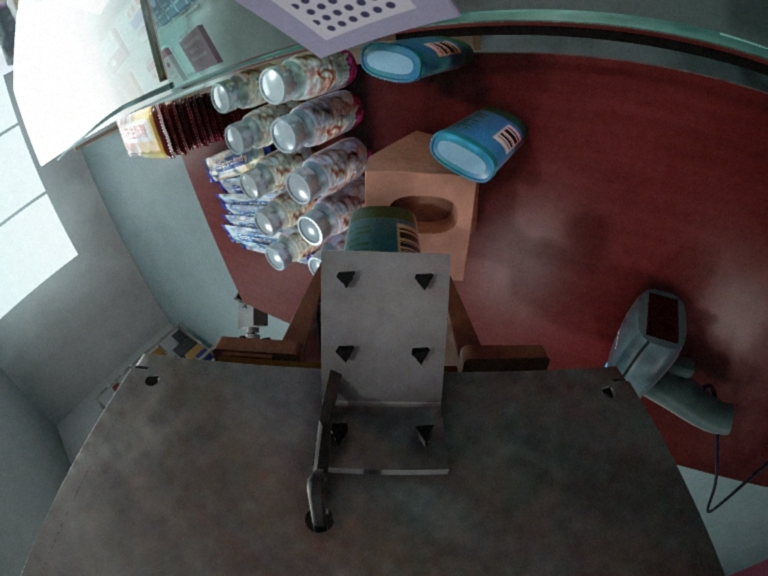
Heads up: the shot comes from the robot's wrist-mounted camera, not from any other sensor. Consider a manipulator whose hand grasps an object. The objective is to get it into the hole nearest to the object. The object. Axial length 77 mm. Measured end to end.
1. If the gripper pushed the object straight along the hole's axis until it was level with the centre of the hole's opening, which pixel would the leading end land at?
(383, 217)
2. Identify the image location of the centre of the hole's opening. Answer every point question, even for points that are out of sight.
(423, 215)
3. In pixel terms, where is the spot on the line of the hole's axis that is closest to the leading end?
(424, 219)
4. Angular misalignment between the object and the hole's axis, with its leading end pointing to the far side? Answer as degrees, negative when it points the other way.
-5
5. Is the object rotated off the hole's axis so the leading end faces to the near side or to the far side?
Near side
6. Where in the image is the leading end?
(382, 222)
